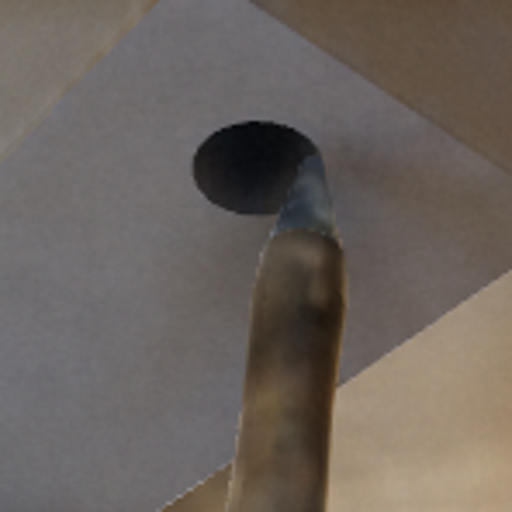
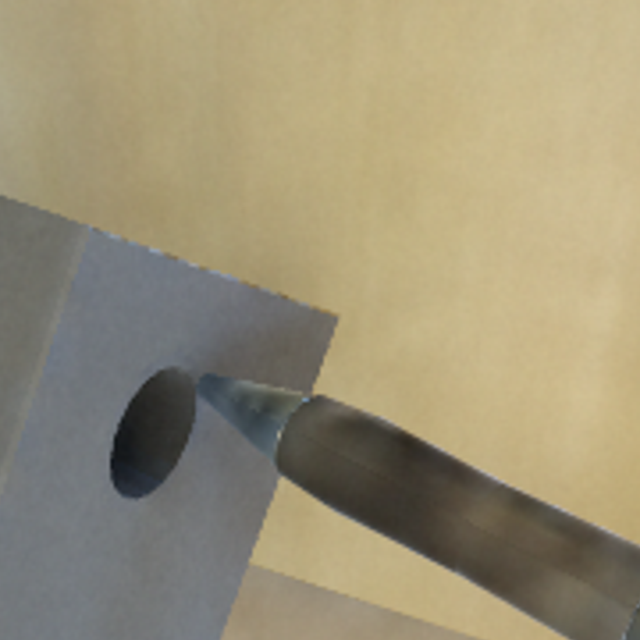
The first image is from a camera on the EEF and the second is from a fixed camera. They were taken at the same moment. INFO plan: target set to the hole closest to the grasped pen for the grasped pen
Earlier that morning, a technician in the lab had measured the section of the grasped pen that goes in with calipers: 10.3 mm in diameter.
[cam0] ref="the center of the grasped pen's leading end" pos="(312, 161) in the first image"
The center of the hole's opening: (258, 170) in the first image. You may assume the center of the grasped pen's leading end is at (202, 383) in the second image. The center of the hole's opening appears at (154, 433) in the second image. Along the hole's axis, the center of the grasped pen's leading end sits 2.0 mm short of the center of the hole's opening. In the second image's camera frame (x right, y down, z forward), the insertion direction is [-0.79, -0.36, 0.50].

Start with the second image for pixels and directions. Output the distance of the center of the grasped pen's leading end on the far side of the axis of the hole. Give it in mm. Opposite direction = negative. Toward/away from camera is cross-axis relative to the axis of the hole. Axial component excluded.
+1.6
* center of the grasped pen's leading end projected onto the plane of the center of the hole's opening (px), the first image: (312, 148)
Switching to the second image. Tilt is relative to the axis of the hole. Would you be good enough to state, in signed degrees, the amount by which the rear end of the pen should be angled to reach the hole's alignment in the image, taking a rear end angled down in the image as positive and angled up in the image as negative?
-5°
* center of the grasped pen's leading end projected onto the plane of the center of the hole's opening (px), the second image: (187, 376)
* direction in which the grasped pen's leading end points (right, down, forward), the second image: [-0.74, -0.43, 0.52]
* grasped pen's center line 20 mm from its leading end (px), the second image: (359, 464)
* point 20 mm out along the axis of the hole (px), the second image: (316, 504)
